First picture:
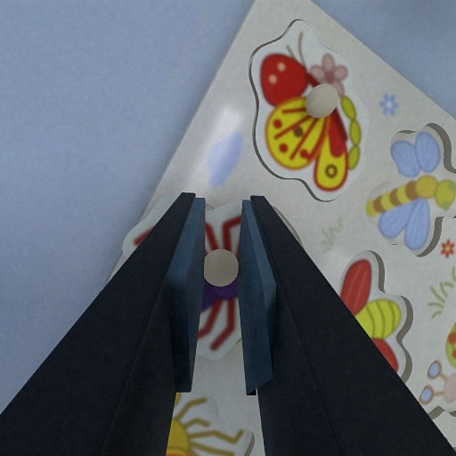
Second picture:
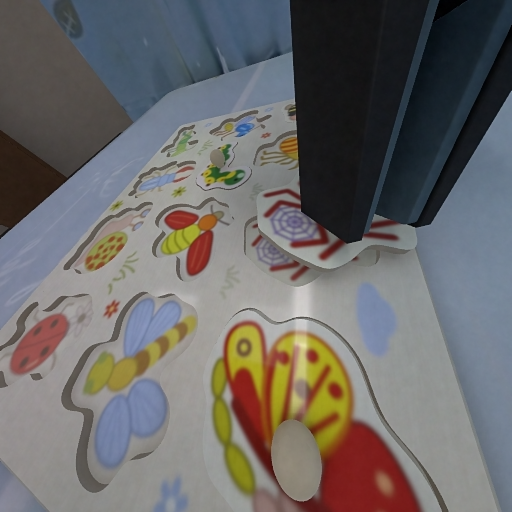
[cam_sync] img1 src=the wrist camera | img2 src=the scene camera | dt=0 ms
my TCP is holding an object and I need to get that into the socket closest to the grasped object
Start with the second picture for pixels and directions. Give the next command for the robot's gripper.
Swing the object's rear end 9 degrees to the left and 3 degrees nearer to the camera, pivoting on its leading end. Move the object 9.0 mm to the left and 4.3 mm nearer to the camera. Then push it straight in.
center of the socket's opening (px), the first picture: (234, 270)
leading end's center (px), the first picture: (214, 273)
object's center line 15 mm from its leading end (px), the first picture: (212, 283)
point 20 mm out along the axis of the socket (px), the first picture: (248, 283)
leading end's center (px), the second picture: (328, 211)
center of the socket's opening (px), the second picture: (306, 228)
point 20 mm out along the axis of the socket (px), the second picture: (308, 197)
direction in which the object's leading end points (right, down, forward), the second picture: [0.06, 0.50, 0.86]
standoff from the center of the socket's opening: 8.4 mm
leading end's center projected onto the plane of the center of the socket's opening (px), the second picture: (325, 223)
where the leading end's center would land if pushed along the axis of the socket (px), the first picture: (211, 268)
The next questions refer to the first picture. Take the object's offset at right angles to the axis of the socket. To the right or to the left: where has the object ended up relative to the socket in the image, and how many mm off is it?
To the left, 9.9 mm
